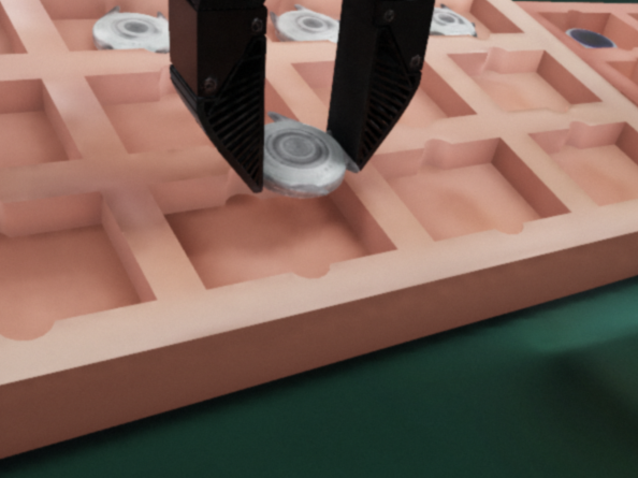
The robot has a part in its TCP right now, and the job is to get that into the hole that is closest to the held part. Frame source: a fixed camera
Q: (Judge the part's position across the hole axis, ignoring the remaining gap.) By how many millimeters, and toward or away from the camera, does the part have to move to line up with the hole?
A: 24.0 mm toward the camera.
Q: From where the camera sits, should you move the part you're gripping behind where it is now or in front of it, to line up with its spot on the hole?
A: In front
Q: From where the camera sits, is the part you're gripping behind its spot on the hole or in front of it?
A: Behind
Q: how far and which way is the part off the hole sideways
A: 4.7 mm right
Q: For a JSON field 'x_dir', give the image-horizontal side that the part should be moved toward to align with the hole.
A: left
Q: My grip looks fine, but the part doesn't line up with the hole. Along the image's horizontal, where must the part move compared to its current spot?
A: To the left of it.
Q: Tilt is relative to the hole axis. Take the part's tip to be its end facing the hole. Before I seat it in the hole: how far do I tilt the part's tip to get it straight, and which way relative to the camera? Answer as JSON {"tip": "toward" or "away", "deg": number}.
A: {"tip": "toward", "deg": 4}
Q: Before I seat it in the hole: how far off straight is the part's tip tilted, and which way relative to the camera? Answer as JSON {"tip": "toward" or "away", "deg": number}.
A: {"tip": "away", "deg": 4}
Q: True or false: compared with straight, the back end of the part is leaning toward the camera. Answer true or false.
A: true
